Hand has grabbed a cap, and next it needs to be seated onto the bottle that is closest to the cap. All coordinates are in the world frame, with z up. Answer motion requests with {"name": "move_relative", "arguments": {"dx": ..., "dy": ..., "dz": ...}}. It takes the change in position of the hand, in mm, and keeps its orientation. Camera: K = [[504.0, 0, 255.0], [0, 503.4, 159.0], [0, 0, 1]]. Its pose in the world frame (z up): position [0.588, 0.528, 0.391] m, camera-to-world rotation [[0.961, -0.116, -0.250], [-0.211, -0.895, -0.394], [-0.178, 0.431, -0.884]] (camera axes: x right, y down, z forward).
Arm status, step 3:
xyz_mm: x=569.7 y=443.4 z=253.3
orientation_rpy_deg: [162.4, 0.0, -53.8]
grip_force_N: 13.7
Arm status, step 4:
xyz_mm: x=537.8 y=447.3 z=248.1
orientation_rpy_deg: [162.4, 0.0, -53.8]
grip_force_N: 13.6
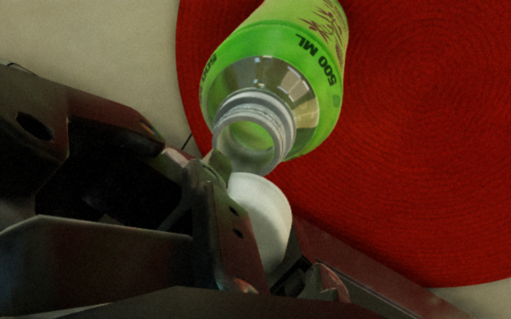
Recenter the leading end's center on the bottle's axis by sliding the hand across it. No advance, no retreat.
{"name": "move_relative", "arguments": {"dx": -3.2, "dy": 10.2, "dz": 0.0}}
